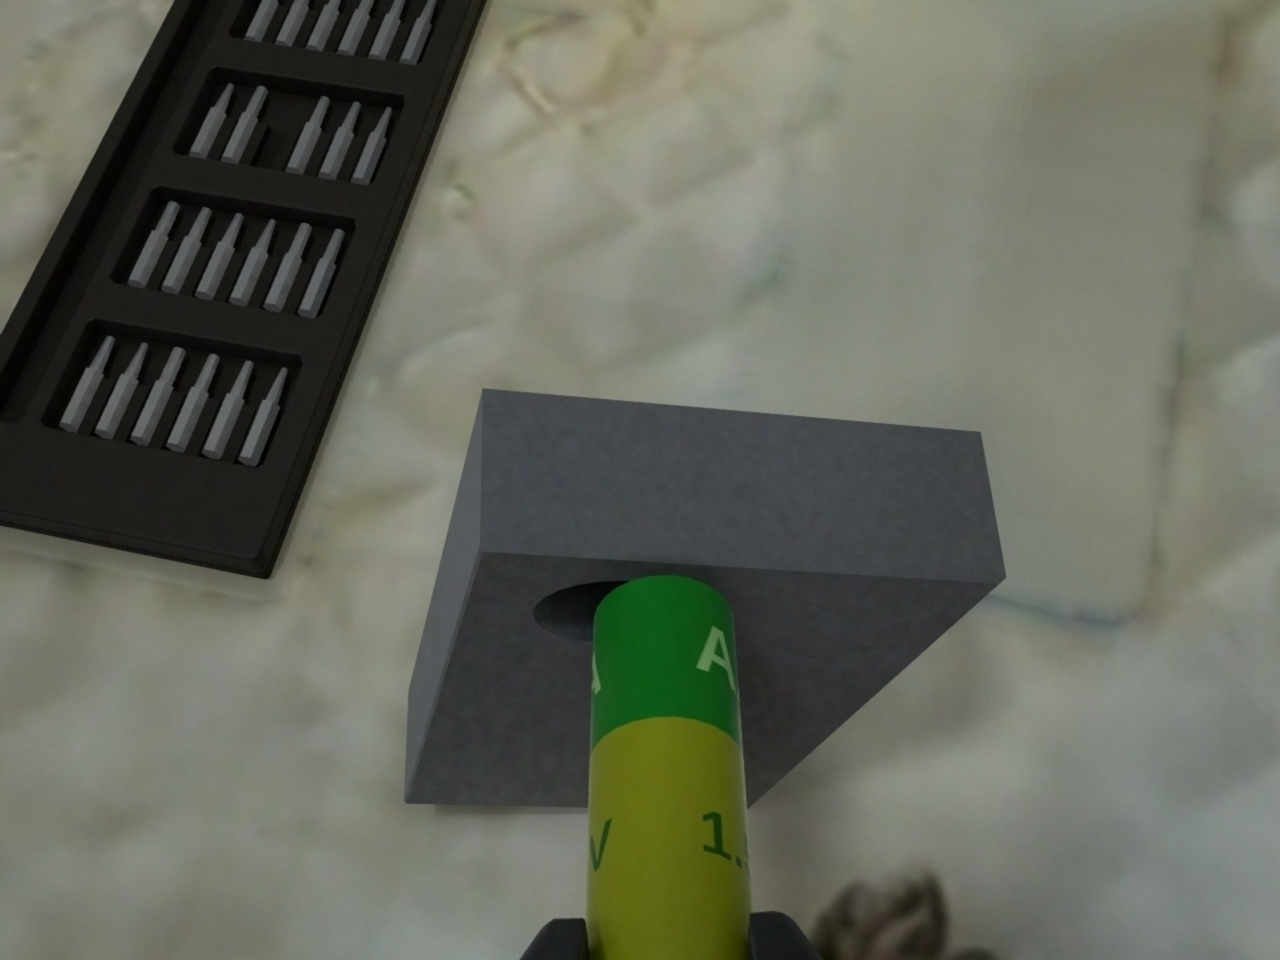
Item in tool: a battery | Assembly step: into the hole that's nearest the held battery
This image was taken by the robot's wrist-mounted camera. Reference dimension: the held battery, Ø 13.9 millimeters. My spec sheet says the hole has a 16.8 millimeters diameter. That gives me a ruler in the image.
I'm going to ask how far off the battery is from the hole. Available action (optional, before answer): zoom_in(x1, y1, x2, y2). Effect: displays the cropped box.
zoom_in(320, 280, 1000, 960)
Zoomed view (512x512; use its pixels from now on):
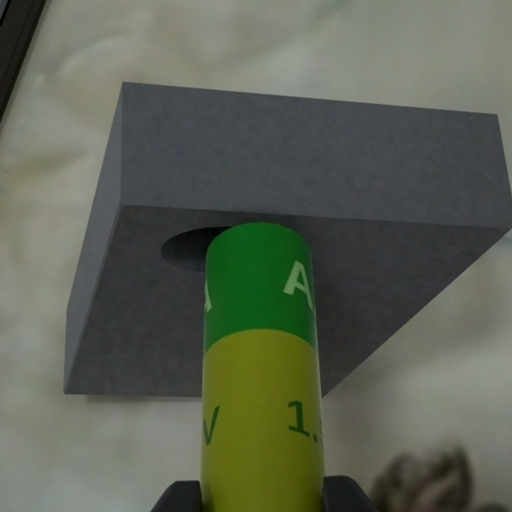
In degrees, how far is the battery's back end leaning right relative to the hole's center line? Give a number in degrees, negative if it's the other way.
-2
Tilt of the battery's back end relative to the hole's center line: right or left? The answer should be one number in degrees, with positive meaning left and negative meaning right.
2
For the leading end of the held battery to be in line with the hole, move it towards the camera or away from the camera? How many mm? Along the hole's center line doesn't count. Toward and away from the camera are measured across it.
away, 7.7 mm
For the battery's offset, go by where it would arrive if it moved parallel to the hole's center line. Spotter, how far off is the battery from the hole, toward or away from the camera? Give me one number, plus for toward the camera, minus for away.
+7.7 mm
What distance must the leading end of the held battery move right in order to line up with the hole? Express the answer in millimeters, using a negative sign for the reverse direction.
-5.3
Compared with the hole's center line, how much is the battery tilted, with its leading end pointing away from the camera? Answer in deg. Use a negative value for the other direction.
19
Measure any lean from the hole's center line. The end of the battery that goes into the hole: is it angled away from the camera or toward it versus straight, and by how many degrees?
Away from the camera, 19°
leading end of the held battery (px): (258, 250)
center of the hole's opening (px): (220, 250)
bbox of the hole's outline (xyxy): [160, 226, 279, 272]
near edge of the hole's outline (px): (218, 226)
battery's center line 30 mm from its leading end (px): (262, 450)
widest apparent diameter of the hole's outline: 119 px
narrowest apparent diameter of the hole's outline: 46 px
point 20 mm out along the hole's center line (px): (224, 390)
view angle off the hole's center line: 67°
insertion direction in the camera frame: [-0.04, -0.88, 0.47]
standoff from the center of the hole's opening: 3.4 mm
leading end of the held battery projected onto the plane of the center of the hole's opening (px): (257, 227)
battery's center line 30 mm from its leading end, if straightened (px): (270, 482)
